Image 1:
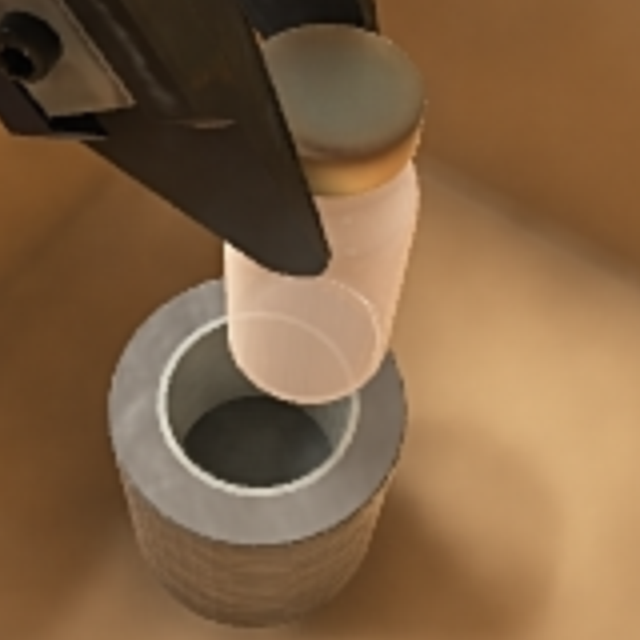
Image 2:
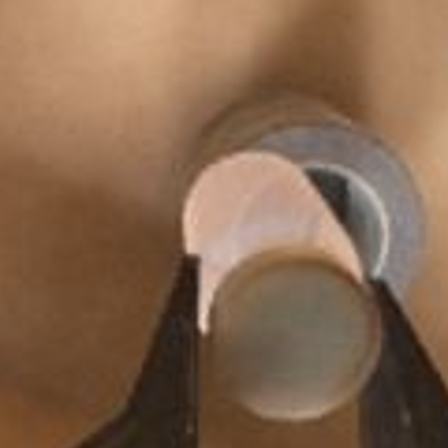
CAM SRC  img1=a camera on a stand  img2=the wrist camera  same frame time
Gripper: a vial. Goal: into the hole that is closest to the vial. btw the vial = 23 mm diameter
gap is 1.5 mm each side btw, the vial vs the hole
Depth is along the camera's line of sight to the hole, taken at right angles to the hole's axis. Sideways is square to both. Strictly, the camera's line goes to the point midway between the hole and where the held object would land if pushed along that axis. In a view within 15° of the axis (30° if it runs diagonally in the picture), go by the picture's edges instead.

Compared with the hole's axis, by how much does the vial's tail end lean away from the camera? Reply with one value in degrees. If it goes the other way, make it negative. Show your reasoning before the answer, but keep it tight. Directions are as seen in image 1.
If it were straight, the vial would be seen about 29° from end-on
It's seen about 30° from end-on
Its tail end leans 30 - 29 = 1° away from the camera, so its leading end points toward the camera
Final answer: 1
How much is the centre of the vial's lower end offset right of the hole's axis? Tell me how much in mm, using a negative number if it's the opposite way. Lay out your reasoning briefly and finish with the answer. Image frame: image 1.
Leading end at [307, 335], hole at [258, 398]
Gap along the axis ≈ 1.3 mm
Pushed straight in, it lands at [306, 339]
Its miss has a component of 42.9 px right
Scale that way ≈ 6.96 px/mm
Offset = 42.9 / 6.96 = 6.2 mm
Final answer: 6.2
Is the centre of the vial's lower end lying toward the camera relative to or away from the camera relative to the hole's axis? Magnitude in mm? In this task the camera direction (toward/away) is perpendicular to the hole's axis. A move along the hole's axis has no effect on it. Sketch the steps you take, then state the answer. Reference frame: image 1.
Image 1: leading end at [307, 335], hole at [258, 398]
Image 2: leading end at [251, 215], hole at [310, 241]
Let g be the gap along the axis, d the offset away from image 1's camera, and s the offset to the right in image 1
s ≈ 6.2 mm
In image 1 it looks 9.3 mm out along the axis: 0.42 g + 0.9 d - 0.05 s = 9.3
In image 2 it looks -8.9 mm out along the axis: 0.34 g - 0.41 d - 0.84 s = -8.9
Solving: g = 1.3 mm, d = 10.1 mm
Final answer: Away, 10.1 mm
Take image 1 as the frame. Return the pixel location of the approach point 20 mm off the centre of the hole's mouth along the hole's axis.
[261, 329]
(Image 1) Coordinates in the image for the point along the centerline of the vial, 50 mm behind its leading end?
[330, 98]
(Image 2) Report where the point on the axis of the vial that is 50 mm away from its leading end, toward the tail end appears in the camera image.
[295, 337]
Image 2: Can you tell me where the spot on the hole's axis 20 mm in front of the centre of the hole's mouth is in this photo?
[334, 279]
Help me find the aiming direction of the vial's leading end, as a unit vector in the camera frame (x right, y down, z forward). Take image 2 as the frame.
[-0.11, -0.29, 0.95]
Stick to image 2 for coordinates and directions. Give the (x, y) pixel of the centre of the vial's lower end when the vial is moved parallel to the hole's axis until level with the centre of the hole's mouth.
[251, 213]
